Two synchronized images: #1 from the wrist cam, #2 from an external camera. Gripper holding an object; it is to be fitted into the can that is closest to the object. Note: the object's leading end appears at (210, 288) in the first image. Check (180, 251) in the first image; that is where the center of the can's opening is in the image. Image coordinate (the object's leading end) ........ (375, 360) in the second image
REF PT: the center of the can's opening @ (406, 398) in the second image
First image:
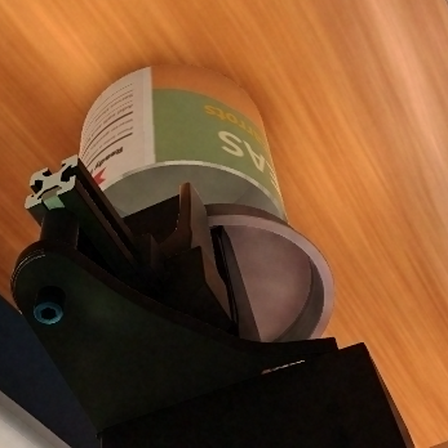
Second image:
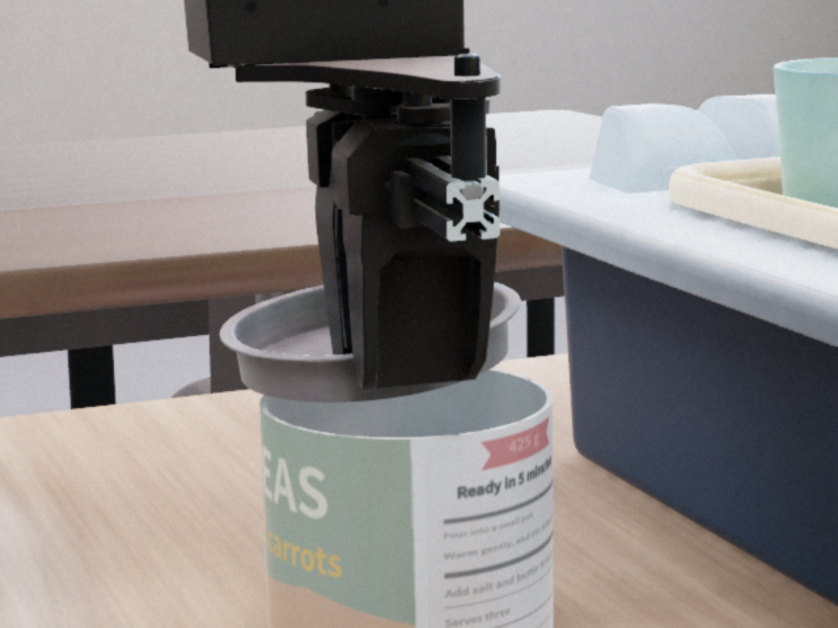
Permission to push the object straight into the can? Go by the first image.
No. Tilt the object's back end 5° to the left and 3° further from the camera, pivoting on its leading end. Move the object 7.6 mm to the left and 9.9 mm nearer to the camera. Then slide it straight in.
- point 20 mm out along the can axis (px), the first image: (183, 302)
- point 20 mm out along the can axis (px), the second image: (404, 307)
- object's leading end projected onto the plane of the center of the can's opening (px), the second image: (376, 386)
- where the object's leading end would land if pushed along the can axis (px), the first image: (209, 274)
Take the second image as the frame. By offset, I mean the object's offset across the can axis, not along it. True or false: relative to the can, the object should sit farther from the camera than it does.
False
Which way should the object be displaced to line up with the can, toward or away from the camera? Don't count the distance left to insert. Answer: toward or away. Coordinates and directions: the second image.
toward
